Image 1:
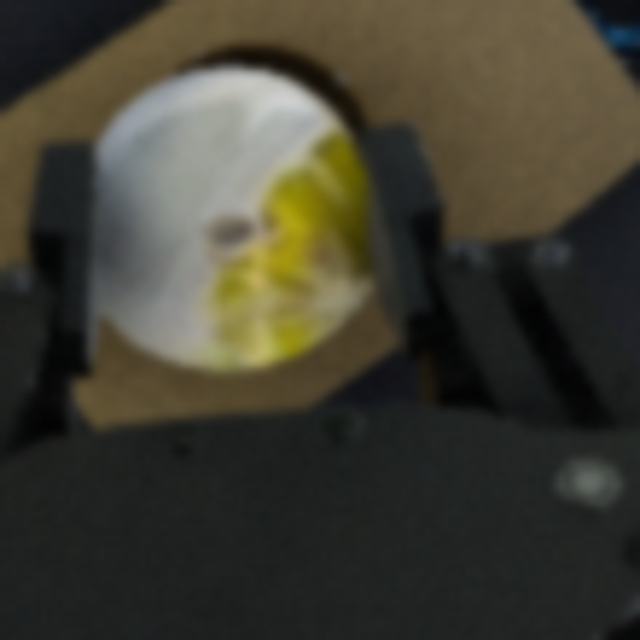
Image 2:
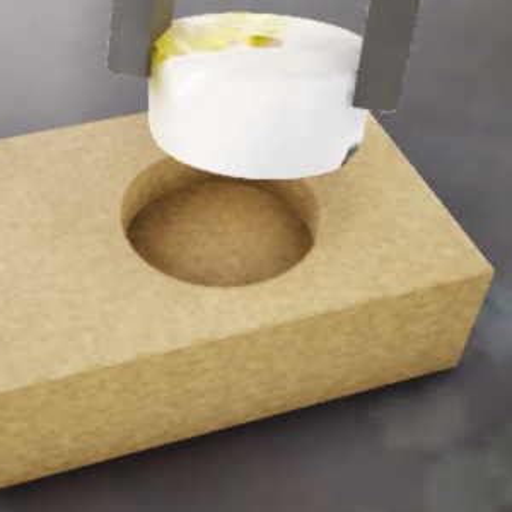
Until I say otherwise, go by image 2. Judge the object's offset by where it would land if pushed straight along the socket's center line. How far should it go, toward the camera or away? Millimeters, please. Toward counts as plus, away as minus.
+2.3 mm
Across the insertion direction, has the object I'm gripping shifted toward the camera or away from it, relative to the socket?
It has shifted away from the camera.
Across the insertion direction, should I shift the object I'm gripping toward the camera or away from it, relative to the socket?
I should shift it toward the camera.
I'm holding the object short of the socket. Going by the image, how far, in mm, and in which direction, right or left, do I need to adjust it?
6.0 mm, left
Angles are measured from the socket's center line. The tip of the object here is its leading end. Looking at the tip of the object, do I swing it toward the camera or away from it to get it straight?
Away
